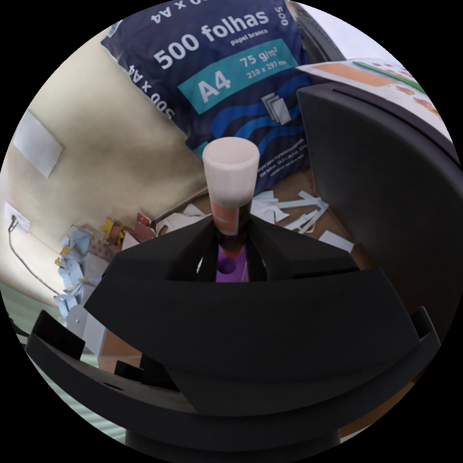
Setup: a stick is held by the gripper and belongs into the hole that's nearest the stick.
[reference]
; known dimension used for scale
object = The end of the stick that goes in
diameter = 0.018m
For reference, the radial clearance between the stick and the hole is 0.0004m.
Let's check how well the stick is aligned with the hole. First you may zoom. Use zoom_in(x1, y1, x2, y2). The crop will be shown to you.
zoom_in(170, 180, 290, 300)
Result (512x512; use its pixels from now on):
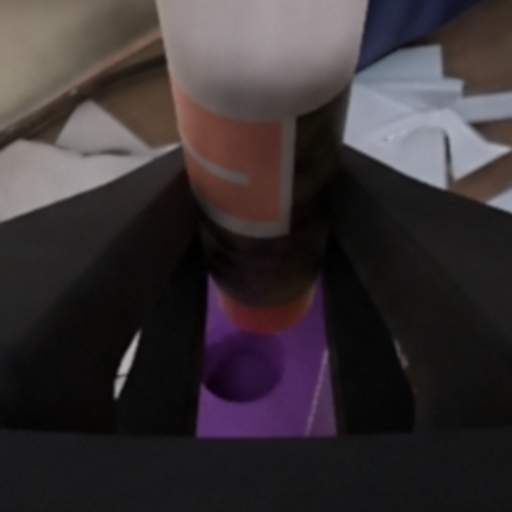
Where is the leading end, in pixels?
(265, 289)
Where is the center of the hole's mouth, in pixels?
(240, 359)
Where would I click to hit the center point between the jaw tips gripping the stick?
(263, 177)
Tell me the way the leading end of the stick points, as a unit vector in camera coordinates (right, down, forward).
[0.01, 0.46, 0.89]
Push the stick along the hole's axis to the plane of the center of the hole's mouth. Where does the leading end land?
(266, 349)
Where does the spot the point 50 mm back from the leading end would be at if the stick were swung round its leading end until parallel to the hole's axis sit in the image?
(258, 90)
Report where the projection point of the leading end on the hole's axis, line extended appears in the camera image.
(232, 301)
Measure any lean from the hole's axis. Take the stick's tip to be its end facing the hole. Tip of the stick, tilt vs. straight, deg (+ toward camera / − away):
-4°
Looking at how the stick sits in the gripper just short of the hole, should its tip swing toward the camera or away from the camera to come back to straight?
Its tip should swing 4° toward the camera.
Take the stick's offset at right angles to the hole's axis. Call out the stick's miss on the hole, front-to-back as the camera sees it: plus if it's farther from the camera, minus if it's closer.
+2 mm
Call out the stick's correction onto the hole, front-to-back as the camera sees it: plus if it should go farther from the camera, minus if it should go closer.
-2 mm
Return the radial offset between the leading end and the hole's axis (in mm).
6 mm
